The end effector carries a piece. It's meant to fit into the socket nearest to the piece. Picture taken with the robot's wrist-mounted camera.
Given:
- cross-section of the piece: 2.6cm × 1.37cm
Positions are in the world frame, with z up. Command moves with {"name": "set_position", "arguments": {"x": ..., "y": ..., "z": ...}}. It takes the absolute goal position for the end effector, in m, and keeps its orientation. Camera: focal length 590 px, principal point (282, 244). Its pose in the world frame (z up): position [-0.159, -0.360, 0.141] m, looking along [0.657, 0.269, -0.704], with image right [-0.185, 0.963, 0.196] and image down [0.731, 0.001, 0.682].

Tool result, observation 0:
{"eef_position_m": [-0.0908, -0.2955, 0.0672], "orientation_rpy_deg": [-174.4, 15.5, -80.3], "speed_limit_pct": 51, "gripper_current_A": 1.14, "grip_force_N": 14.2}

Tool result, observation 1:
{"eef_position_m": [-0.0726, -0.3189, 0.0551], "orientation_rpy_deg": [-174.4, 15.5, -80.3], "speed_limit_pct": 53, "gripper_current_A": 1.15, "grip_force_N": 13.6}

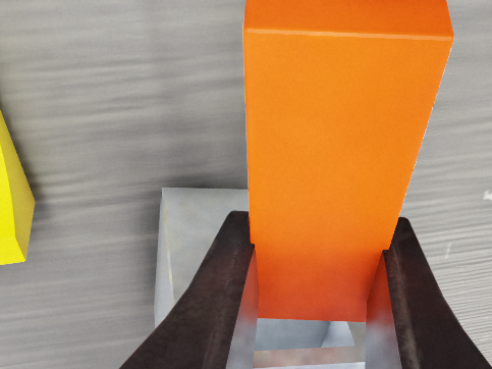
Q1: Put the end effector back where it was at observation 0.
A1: {"name": "set_position", "arguments": {"x": -0.0908, "y": -0.2955, "z": 0.0672}}
